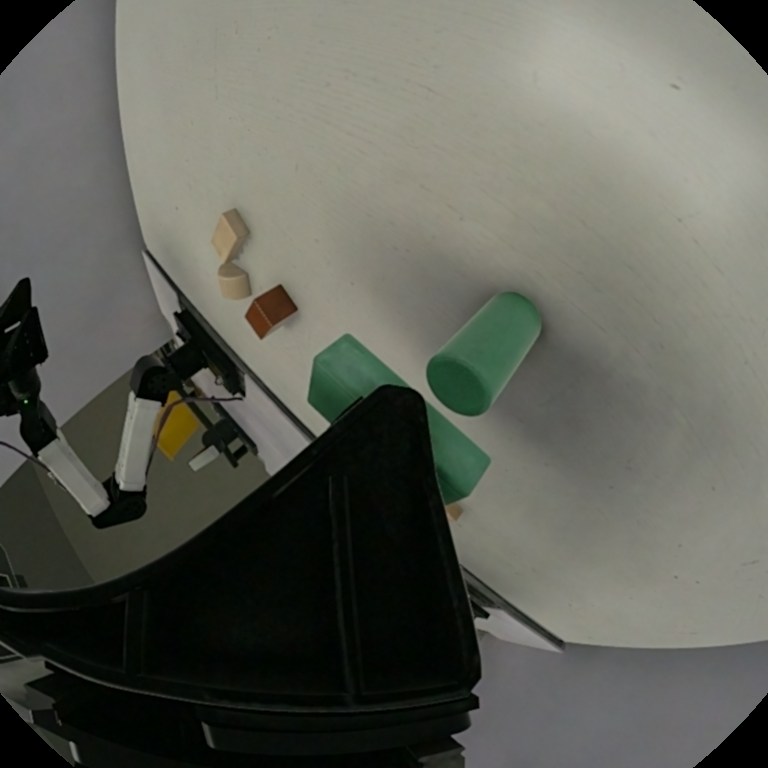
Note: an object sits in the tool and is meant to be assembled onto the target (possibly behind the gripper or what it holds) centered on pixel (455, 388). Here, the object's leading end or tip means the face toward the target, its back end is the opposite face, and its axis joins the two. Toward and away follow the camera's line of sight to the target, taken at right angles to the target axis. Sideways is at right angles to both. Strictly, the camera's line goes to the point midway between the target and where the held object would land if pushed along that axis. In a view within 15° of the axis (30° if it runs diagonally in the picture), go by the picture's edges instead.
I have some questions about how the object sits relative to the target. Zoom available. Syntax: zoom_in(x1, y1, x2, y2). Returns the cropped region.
zoom_in(260, 220, 540, 500)
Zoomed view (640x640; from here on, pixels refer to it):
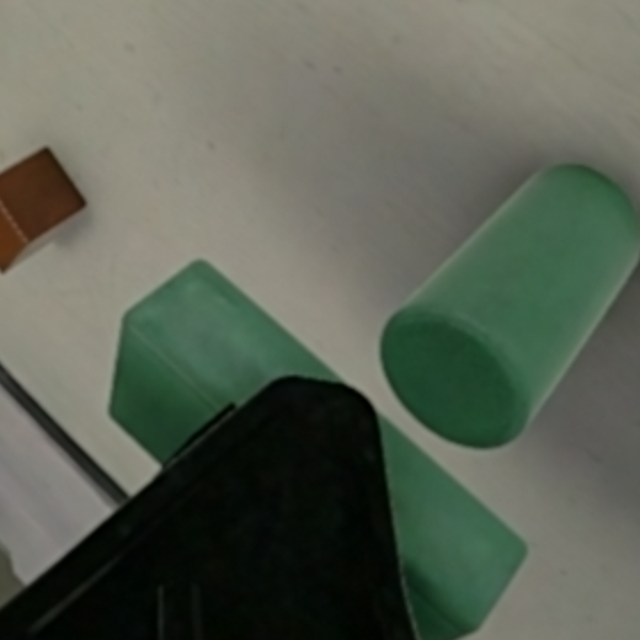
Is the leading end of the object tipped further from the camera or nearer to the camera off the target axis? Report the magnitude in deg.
0°
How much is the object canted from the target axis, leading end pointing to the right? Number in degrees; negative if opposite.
0
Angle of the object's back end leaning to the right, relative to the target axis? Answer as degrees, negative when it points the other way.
0
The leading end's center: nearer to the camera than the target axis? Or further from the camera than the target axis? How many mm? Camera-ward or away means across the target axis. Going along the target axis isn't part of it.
4.0 mm nearer
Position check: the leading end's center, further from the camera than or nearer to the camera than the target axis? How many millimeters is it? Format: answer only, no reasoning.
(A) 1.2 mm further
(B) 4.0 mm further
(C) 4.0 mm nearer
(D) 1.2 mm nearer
C
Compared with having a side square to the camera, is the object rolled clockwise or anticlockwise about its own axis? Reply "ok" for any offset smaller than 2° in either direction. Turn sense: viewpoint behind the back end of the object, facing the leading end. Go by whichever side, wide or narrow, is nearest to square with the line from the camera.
anticlockwise
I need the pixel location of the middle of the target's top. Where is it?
(447, 385)
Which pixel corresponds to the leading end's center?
(333, 440)
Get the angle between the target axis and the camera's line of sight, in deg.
50
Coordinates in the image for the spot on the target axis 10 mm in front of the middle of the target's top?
(417, 421)
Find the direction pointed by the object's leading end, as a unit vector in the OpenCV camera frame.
[0.62, -0.58, 0.53]
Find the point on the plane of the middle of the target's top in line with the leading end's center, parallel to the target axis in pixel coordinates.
(423, 343)
